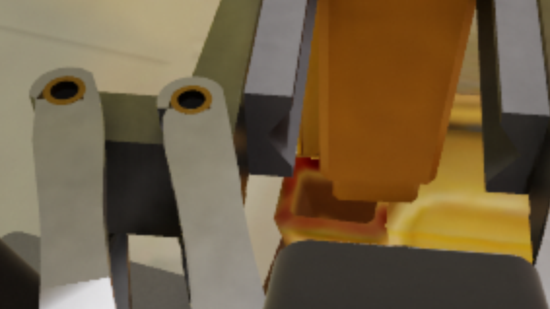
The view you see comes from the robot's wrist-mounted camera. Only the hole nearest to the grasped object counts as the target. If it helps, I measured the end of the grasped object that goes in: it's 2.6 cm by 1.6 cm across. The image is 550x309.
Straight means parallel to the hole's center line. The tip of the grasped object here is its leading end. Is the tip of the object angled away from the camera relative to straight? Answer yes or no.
yes

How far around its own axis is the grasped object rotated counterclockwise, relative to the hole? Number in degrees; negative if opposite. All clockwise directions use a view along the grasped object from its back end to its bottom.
8

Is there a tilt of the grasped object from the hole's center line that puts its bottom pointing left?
Yes

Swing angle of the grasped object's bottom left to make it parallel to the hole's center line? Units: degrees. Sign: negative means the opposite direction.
-8

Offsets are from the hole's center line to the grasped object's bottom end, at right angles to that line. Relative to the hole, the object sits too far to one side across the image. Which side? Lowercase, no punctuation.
right

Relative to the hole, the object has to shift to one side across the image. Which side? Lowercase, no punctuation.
left

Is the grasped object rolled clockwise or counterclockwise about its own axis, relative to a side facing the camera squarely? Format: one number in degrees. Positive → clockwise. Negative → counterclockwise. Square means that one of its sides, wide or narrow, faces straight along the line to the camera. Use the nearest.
-4
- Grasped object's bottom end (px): (375, 178)
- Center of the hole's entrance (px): (335, 195)
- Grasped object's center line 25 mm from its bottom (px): (379, 139)
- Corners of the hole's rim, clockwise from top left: (299, 167), (382, 175), (373, 225), (288, 215)
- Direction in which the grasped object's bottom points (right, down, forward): [-0.05, 0.48, 0.87]
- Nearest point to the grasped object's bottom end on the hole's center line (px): (333, 188)
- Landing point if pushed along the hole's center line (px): (377, 185)
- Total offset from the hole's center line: 0.0135 m
